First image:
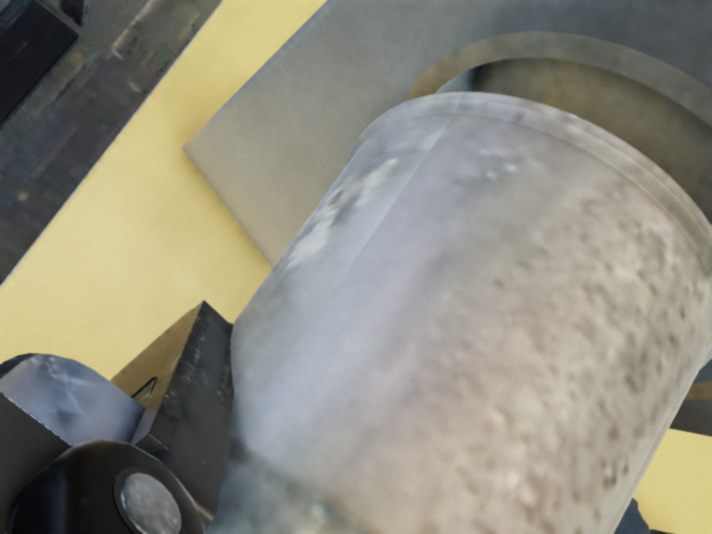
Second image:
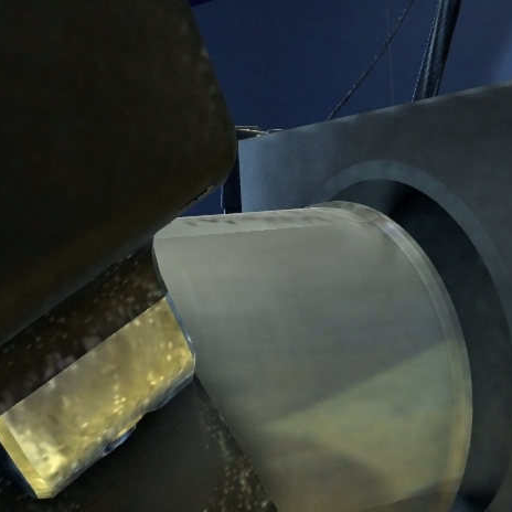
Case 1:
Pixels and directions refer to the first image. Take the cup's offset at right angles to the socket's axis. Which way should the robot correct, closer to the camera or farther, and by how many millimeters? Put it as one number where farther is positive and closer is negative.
-1.1 mm
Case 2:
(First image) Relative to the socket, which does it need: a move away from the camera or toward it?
toward
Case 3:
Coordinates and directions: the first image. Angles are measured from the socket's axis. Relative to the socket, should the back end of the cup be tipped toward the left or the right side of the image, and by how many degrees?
Toward the left side, 8 degrees
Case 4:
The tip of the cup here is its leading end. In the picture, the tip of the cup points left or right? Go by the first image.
left
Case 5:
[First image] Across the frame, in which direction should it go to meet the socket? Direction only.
right
